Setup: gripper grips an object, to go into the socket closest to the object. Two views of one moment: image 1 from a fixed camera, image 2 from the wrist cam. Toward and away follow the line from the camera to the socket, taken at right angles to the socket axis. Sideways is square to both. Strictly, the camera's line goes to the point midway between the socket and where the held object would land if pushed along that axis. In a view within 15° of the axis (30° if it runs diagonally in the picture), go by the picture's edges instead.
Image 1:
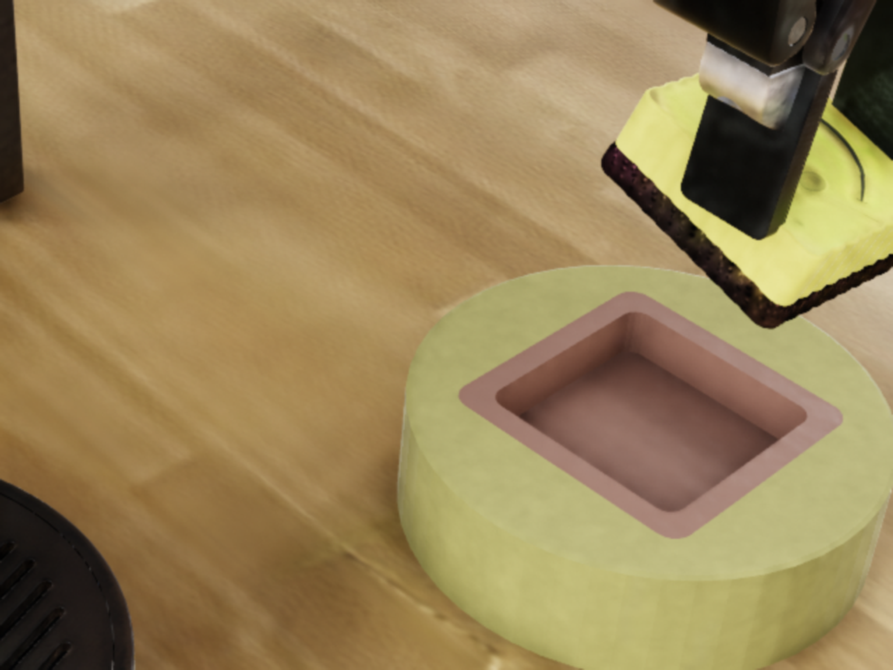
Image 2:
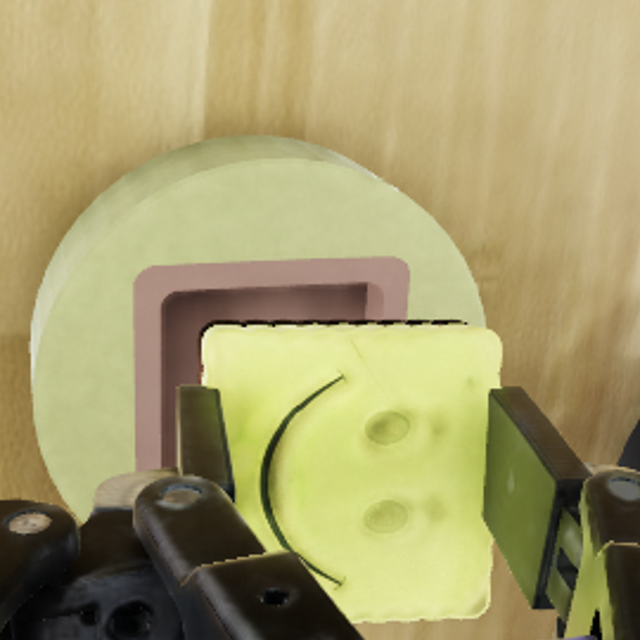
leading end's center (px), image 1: (747, 217)
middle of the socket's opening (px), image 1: (652, 405)
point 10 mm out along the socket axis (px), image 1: (658, 372)
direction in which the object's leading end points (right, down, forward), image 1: [-0.39, 0.66, 0.64]
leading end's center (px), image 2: (335, 458)
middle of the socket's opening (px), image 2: (271, 393)
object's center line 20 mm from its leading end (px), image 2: (354, 480)
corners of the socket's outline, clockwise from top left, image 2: (159, 291), (385, 281), (368, 482), (161, 499)
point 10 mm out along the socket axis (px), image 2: (281, 410)
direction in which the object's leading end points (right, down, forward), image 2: [0.00, -0.12, 0.99]
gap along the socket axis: 59 mm
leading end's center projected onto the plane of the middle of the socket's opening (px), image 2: (264, 342)
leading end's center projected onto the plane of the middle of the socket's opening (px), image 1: (703, 429)

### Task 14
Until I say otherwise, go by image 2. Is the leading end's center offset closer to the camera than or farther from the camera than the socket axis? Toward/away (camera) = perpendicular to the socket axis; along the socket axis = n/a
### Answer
closer

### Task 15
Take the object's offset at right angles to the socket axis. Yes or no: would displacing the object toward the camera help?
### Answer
No

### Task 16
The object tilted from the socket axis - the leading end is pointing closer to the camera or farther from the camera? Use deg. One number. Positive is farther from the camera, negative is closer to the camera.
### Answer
19

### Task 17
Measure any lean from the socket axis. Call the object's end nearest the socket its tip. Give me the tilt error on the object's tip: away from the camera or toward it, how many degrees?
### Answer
Away from the camera, 19°
